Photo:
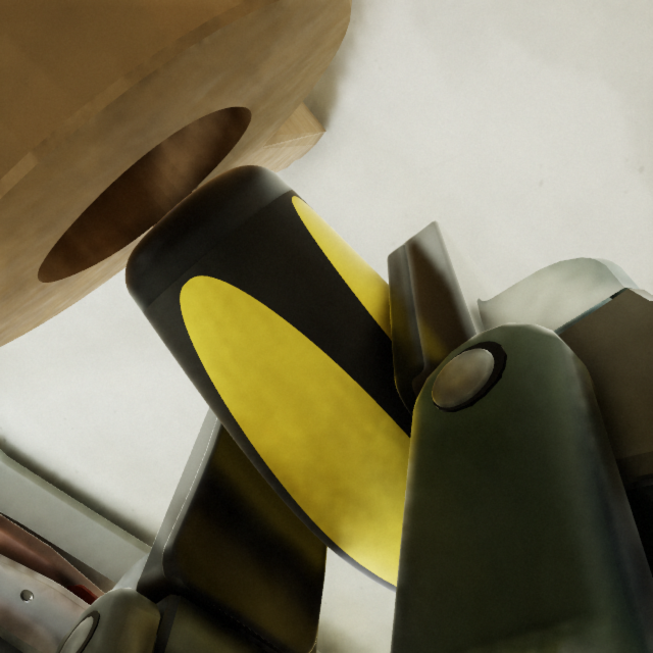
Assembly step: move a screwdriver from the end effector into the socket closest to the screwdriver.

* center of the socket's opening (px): (151, 196)
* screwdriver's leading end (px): (181, 205)
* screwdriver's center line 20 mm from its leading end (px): (285, 326)
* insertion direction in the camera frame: [-0.65, -0.75, -0.14]
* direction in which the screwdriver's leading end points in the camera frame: [-0.64, -0.76, -0.15]
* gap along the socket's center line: 2 mm
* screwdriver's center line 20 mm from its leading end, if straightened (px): (286, 325)
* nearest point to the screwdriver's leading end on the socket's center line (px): (161, 207)
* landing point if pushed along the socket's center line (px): (172, 194)
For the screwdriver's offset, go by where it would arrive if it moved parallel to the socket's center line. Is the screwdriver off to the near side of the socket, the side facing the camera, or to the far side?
far
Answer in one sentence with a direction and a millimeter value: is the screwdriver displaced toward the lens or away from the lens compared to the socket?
It is displaced 7 mm away from the lens.
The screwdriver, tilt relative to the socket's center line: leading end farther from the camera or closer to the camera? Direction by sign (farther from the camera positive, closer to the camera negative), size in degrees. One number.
-1
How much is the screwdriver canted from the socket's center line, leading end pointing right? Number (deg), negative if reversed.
1
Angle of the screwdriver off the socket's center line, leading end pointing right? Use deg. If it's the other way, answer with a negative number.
1
